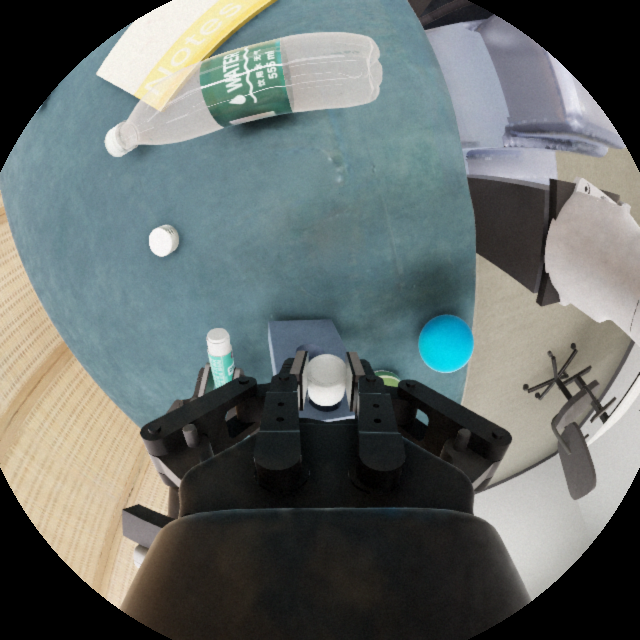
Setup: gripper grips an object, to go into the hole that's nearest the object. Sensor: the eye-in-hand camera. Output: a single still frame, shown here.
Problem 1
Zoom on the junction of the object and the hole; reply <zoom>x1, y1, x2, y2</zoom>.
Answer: <zoom>280, 360, 380, 460</zoom>
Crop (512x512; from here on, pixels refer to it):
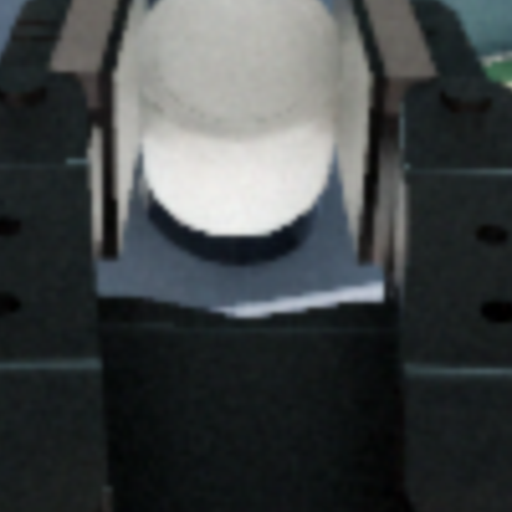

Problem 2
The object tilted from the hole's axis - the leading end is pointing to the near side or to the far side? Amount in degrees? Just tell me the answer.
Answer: 12 deg to the far side

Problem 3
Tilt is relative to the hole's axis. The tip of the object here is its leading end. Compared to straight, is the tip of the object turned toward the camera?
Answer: No

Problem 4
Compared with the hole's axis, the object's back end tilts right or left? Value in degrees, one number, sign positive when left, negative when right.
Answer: +6

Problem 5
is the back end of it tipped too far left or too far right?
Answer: left

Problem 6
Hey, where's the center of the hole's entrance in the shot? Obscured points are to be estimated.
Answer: (231, 192)

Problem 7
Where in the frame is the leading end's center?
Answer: (236, 153)

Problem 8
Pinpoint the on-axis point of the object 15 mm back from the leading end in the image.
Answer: (238, 94)

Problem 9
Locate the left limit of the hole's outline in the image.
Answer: (143, 172)

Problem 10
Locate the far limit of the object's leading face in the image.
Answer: (252, 77)

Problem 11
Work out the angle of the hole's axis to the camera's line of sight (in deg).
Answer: 40

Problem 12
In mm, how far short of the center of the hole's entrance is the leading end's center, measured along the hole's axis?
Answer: 12 mm

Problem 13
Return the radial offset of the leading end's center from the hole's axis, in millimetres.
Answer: 3
